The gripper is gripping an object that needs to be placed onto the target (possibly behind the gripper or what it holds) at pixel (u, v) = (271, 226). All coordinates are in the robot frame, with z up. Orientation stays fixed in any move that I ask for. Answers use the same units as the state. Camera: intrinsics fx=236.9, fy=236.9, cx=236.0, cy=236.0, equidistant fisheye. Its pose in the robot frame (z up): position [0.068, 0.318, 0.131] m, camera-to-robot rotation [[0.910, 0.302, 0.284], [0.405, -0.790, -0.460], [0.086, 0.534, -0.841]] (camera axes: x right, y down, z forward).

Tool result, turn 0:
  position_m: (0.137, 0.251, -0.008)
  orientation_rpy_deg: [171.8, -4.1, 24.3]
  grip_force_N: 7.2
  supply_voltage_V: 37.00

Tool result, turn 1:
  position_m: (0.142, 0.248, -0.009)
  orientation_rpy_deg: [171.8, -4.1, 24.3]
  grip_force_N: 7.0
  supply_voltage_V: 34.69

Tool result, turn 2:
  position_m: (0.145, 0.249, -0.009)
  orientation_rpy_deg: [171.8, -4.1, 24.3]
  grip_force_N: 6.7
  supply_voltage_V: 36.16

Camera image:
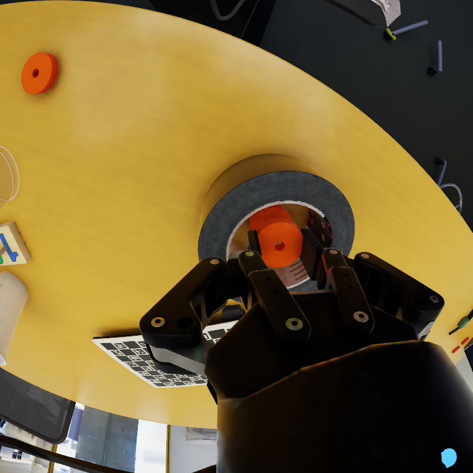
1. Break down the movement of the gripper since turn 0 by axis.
(0.008, -0.002, -0.001)
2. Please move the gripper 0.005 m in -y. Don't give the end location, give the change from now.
(0.000, -0.005, 0.000)
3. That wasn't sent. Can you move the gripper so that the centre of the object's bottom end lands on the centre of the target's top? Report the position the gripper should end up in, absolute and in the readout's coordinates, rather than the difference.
(0.149, 0.246, -0.037)
